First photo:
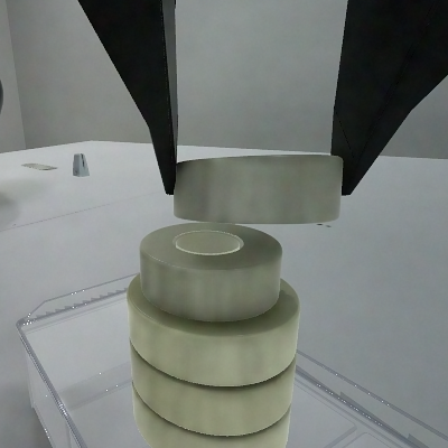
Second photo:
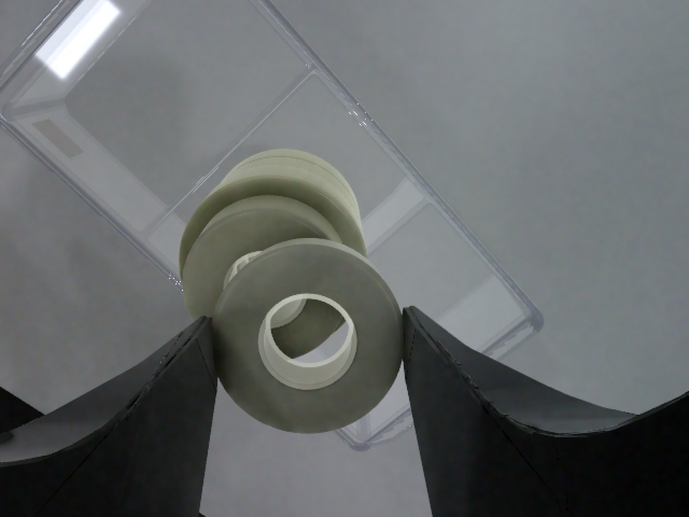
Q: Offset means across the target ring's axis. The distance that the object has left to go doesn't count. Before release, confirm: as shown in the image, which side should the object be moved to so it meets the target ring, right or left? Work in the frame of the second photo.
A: Left
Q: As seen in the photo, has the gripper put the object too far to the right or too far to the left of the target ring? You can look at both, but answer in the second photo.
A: It has put it too far to the right.
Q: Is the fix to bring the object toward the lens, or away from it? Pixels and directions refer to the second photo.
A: Toward the lens, 3 mm.
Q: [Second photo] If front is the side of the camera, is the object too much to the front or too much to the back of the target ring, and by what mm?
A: Too much to the back, 3 mm.
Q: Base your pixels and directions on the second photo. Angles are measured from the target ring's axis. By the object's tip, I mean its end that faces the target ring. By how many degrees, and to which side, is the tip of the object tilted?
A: 2° to the right
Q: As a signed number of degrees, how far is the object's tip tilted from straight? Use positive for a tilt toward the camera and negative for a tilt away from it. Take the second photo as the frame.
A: -12°
